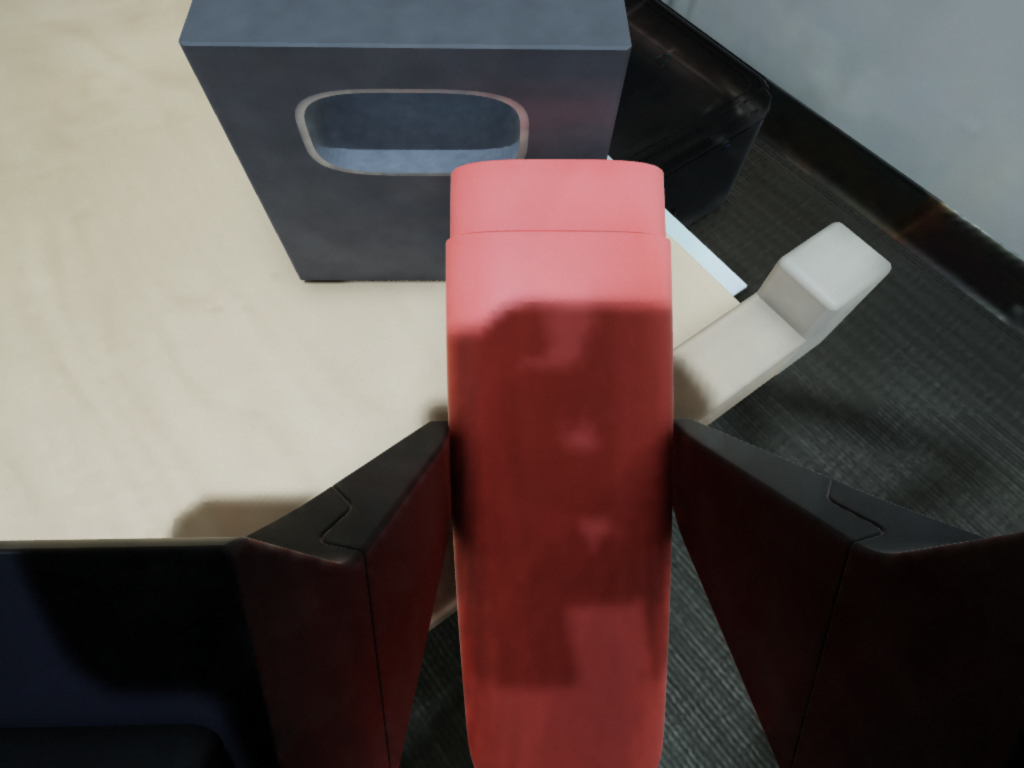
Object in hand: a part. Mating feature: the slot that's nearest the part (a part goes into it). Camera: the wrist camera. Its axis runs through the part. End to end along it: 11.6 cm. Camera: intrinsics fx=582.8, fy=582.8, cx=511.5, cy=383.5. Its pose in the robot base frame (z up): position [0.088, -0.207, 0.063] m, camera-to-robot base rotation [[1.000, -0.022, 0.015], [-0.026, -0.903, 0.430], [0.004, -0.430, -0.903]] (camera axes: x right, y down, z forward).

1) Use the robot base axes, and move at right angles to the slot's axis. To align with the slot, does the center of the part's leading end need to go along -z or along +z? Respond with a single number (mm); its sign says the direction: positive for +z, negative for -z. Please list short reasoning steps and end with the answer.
Move right ≈ -28.1 mm, along [1.00, -0.01, -0.04]
Move farther from the camera ≈ 1.7 mm, along [-0.04, 0.00, -1.00]
z: -28.1 × -0.04 + 1.7 × -1.0 = -0.6 mm
Final answer: -0.6

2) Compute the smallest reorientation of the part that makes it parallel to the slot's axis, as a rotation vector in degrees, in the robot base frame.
[-20, 0, 1]

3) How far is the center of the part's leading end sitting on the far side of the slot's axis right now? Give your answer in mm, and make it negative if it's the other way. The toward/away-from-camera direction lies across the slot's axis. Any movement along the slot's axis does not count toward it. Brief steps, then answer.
Leading end at (555, 180), slot at (415, 135)
Gap along the axis ≈ 13.1 mm
Pushed straight in, it lands at (552, 132)
Its miss has a component of 6.8 px closer to the camera
Scale that way ≈ 3.98 px/mm
Offset = 6.8 / 3.98 = 1.7 mm
Final answer: -1.7

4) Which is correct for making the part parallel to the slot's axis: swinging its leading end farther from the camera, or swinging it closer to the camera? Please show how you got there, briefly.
If it were straight, the part would be seen about 46° from end-on
It's seen about 65° from end-on
Its rear end leans 65 - 46 = 19° farther from the camera, so its leading end points closer to the camera
Final answer: farther

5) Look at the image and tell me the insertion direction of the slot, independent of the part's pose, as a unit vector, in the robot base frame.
[0.01, 1.00, 0.00]

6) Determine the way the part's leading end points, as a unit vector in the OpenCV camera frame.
[0.00, -1.00, 0.09]

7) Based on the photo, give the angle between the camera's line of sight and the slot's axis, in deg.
42°
